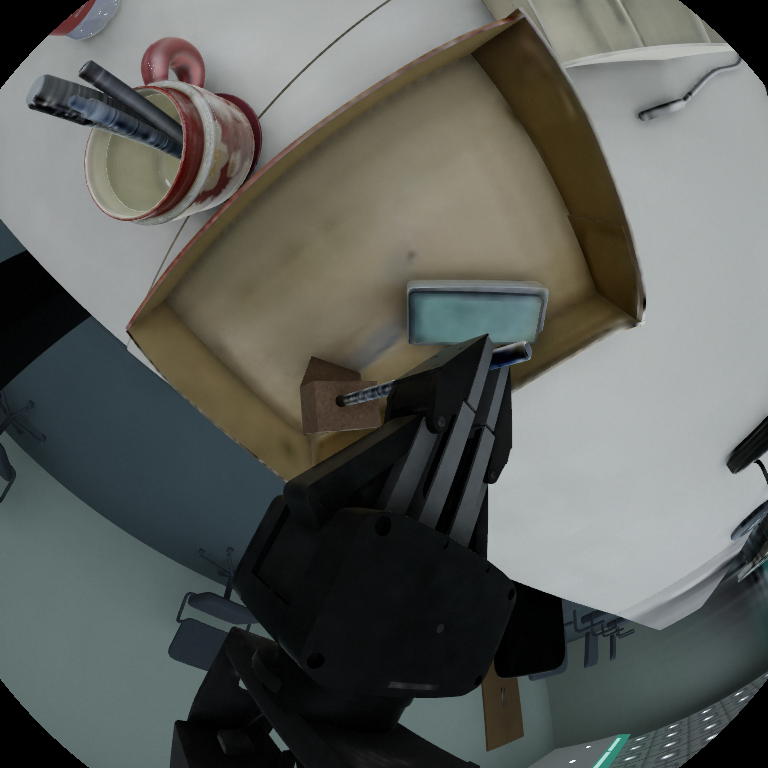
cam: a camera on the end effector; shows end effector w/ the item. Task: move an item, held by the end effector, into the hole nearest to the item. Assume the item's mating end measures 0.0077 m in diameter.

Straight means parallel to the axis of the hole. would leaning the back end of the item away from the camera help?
no
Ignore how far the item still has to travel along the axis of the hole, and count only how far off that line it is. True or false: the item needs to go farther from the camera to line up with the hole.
False
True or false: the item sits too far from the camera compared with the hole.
True
